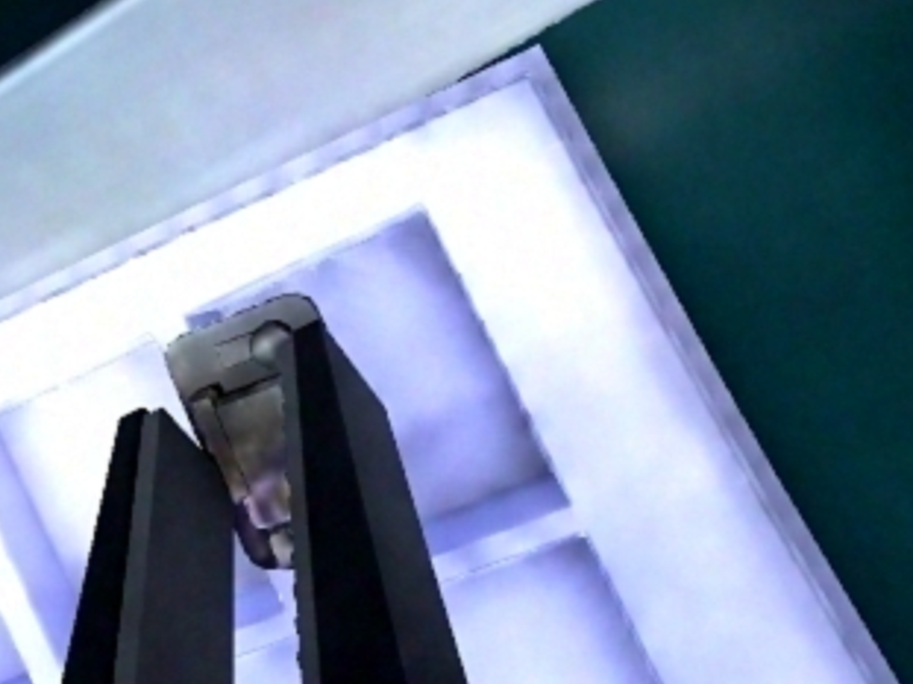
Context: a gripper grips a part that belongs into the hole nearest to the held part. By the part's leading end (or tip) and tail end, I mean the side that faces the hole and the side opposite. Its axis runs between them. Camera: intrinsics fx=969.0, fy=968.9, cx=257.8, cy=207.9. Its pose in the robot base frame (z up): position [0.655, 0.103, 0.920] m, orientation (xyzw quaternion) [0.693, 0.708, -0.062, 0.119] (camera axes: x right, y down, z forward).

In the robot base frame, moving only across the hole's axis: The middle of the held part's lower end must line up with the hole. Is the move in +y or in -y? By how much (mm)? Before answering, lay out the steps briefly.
Move right ≈ 11.0 mm, along [-0.01, 1.00, 0.00]
Move down in the image ≈ 0.3 mm, along [1.00, 0.01, 0.00]
y: 11.0 × 1.0 + 0.3 × 0.01 = 11.0 mm
So: +y, 11.0 mm
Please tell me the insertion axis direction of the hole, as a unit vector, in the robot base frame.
[0.00, 0.00, -1.00]
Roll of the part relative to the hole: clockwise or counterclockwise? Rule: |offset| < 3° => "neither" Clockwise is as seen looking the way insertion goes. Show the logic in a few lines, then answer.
Across its leading end, its midline runs from (232, 314) to (331, 548)
Matched to the hole, that would run from (225, 317) to (338, 546)
So it's rolled about 4° clockwise
So: clockwise
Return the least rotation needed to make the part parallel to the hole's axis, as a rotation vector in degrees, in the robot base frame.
[1, -1, 0]
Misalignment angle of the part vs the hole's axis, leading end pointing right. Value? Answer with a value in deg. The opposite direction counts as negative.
-1
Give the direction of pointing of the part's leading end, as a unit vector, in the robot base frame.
[-0.02, -0.02, -1.00]
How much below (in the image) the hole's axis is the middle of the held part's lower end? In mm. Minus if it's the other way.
-0.3
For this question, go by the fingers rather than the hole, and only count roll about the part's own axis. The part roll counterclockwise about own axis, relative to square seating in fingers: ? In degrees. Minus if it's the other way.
-5
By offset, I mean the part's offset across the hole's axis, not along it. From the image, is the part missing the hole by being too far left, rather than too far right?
Yes
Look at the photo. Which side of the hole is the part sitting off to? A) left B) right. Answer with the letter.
A
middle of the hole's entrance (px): (369, 405)
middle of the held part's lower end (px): (281, 431)
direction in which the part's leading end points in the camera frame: [0.23, -0.10, 0.97]
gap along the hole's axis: 18.6 mm
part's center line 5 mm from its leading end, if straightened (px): (274, 441)
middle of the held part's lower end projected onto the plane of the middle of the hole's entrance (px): (306, 399)
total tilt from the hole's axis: 2°
